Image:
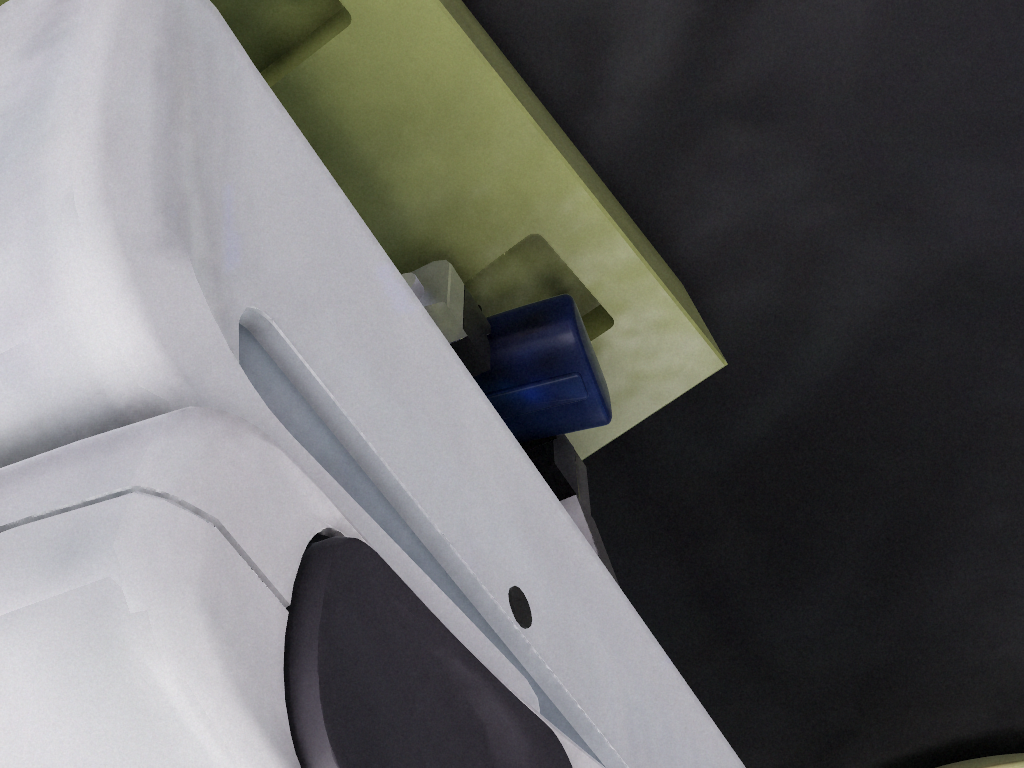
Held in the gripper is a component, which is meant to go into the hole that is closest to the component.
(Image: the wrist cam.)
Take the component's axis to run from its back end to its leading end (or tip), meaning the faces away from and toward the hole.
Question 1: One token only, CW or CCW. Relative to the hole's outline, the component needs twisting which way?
CCW

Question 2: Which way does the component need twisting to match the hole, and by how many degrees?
Counterclockwise, 16°

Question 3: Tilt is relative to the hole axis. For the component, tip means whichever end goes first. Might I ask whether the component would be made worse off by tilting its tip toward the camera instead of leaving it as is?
No

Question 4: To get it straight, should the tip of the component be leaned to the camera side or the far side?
Lean it 5° to the camera side.

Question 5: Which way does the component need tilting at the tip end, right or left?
Left

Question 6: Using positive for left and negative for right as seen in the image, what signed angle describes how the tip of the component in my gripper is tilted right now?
-13°

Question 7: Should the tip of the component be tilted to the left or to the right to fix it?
The tip should be tilted to the left.

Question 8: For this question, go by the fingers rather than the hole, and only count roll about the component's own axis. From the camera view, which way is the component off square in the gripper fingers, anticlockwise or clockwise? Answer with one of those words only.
clockwise

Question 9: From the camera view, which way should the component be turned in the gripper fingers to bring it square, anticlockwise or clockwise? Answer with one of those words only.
anticlockwise
